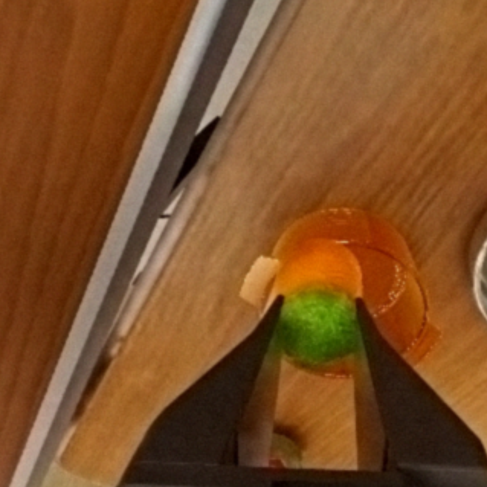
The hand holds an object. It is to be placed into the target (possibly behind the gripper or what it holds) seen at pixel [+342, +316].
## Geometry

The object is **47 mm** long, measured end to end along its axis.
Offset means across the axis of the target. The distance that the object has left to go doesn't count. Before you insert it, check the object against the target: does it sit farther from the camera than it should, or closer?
Closer

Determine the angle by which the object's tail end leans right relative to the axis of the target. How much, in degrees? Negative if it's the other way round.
0

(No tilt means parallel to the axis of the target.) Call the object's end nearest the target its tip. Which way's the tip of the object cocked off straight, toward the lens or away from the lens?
Away

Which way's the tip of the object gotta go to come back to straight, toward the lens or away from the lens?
Toward
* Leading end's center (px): [319, 276]
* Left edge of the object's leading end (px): [277, 275]
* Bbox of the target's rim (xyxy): [261, 246, 423, 375]
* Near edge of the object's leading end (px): [319, 236]
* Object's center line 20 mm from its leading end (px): [317, 298]
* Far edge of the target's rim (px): [341, 375]
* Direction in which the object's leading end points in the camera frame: [0.01, -0.31, 0.95]
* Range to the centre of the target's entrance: 21.2 cm
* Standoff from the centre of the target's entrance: 4.8 mm
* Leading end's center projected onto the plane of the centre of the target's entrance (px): [319, 270]
